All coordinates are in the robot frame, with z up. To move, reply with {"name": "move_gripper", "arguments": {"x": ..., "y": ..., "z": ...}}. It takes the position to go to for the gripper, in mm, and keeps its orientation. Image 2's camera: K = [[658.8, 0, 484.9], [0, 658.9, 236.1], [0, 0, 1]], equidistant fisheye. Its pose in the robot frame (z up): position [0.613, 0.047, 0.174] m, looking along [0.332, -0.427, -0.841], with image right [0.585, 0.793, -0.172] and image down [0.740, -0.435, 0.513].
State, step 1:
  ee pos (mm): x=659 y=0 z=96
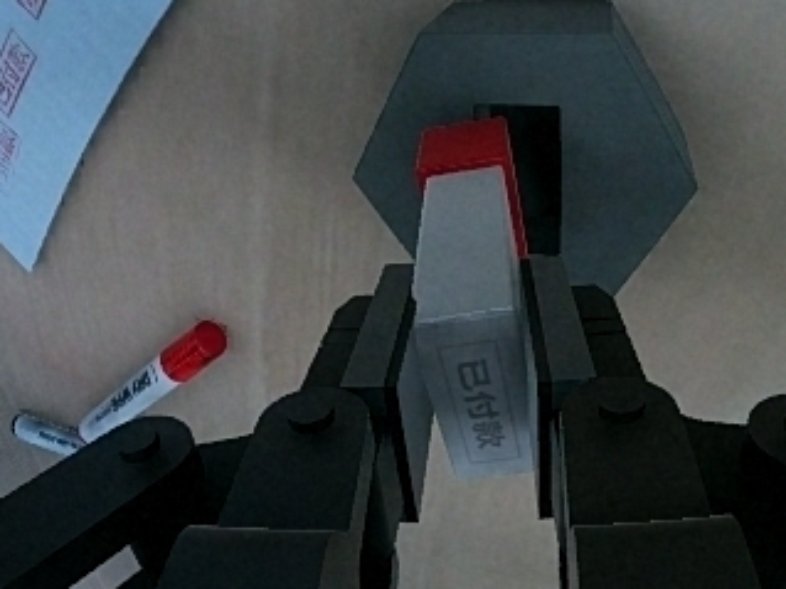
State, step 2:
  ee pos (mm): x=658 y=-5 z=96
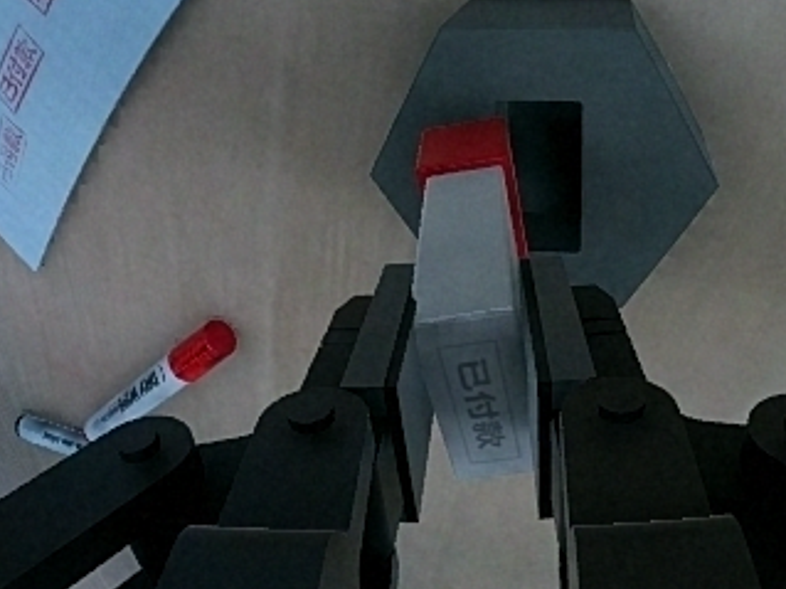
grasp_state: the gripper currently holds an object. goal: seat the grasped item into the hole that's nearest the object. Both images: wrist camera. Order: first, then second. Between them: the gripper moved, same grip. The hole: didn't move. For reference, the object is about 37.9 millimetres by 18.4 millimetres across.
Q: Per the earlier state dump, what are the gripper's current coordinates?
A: x=658 y=-5 z=96

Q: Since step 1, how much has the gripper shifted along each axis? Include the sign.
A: x=-1 y=-5 z=0
